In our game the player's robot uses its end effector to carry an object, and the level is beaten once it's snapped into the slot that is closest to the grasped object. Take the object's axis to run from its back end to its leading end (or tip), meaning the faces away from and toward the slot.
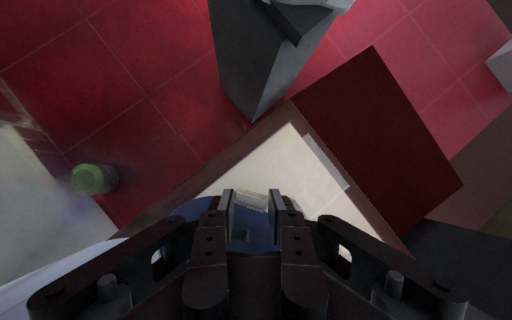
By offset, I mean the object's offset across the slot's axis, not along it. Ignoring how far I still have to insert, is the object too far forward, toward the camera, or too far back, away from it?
It's too far back.

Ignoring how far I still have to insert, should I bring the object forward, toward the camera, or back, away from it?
I should bring it forward.

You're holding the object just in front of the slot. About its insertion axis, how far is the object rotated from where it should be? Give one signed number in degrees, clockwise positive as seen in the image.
+26°

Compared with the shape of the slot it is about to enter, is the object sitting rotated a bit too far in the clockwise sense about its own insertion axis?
Yes

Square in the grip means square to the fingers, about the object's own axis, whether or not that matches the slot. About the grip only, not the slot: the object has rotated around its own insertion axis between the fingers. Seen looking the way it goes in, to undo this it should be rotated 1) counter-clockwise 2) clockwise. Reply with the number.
1

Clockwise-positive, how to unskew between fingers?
-27°

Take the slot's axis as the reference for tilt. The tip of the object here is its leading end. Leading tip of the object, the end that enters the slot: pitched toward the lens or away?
Toward the lens

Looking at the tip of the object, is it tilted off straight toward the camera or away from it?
Toward

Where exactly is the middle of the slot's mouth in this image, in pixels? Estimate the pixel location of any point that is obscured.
[225, 232]

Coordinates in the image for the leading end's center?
[249, 206]

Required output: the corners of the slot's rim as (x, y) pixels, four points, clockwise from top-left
[205, 223], [247, 230], [246, 241], [202, 234]

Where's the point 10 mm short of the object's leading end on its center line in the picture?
[250, 194]

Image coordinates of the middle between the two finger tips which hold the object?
[251, 205]

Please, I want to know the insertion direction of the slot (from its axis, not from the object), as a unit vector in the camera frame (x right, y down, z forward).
[-0.20, 0.88, 0.43]

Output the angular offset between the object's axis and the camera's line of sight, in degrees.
57 deg

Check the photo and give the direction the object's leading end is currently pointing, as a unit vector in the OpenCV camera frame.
[-0.04, 0.93, 0.35]

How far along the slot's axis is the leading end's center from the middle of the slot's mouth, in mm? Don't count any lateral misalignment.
17 mm

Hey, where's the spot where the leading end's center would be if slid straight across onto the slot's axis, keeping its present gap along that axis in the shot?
[229, 213]

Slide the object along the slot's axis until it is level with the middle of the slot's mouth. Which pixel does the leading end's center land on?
[245, 224]
